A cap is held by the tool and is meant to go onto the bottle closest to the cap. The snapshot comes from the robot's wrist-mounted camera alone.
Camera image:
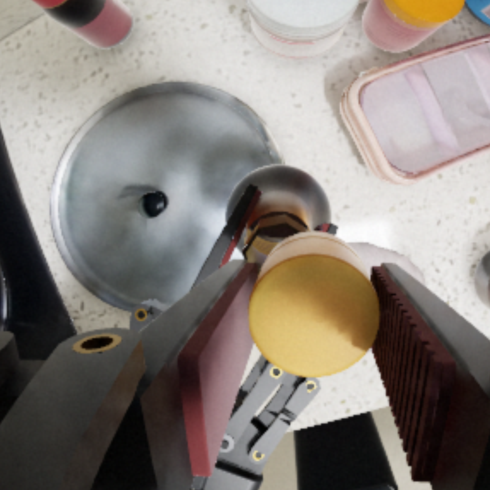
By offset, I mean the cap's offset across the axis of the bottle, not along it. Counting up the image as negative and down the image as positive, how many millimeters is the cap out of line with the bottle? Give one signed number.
+1.5 mm
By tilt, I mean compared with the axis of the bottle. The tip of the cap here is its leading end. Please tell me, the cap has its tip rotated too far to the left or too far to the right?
Too far to the right.
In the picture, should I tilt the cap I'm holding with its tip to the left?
Yes
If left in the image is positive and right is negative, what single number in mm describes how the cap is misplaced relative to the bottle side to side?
-10.7 mm
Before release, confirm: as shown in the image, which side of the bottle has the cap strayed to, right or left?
Right
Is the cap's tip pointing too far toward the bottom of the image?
No
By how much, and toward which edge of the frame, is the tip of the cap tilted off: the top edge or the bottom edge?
2.9° toward the top edge
